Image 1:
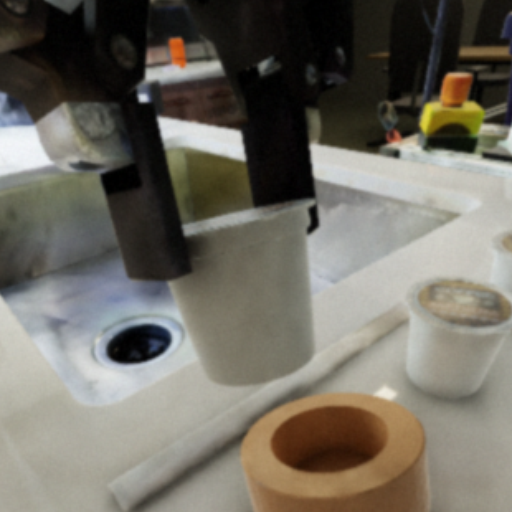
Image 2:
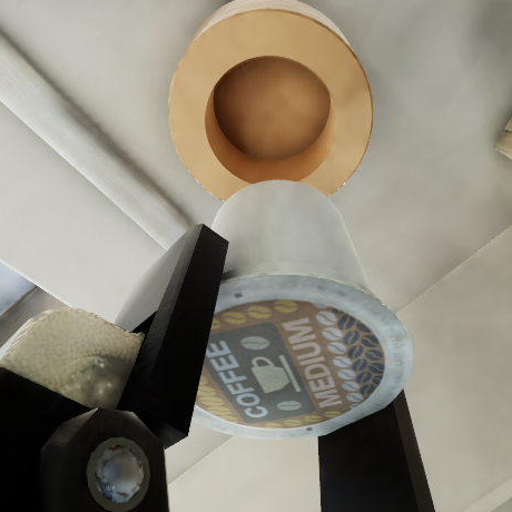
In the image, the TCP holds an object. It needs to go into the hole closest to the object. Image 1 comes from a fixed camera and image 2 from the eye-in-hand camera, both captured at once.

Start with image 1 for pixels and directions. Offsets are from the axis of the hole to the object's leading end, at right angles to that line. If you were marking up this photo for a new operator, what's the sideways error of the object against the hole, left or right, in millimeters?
Left, 18 mm
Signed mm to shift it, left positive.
-18 mm
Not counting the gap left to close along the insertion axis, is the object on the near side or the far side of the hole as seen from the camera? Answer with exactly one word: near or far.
near
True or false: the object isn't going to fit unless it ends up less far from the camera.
False
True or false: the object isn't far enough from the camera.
True
